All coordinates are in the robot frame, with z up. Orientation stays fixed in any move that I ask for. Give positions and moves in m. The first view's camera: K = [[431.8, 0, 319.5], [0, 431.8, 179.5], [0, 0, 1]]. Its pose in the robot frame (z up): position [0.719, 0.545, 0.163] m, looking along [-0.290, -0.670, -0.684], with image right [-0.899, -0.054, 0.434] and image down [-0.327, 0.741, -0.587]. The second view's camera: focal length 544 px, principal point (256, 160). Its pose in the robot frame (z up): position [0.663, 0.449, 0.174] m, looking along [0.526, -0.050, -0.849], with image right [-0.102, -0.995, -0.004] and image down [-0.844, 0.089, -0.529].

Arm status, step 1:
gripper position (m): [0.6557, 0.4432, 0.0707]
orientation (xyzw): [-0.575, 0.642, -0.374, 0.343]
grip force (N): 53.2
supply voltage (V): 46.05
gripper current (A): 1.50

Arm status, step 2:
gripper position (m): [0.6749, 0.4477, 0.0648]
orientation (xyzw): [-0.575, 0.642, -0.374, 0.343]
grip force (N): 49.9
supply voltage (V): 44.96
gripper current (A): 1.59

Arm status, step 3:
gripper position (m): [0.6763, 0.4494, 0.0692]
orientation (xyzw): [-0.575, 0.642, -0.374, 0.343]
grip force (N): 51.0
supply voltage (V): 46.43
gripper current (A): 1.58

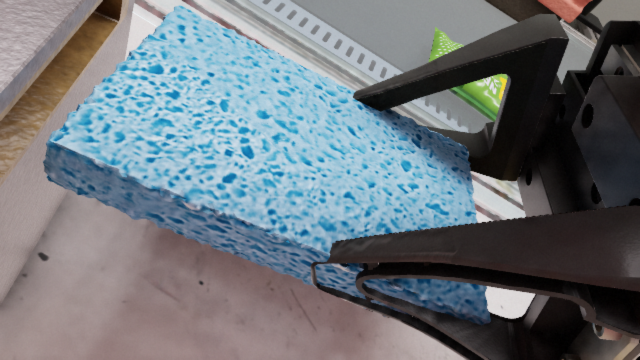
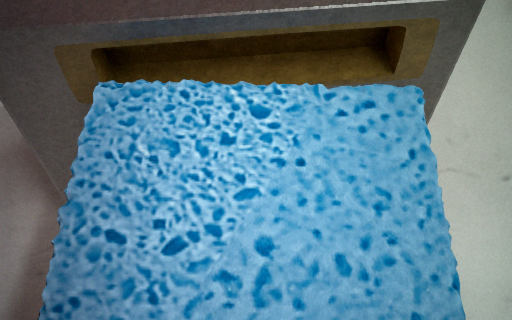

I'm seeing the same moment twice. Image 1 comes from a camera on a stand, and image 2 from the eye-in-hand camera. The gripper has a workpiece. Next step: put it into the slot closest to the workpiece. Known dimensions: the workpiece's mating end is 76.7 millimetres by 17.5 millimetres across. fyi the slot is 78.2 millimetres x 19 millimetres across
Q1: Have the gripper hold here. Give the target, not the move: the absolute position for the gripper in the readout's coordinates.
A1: [0.6763, 0.4494, 0.0692]
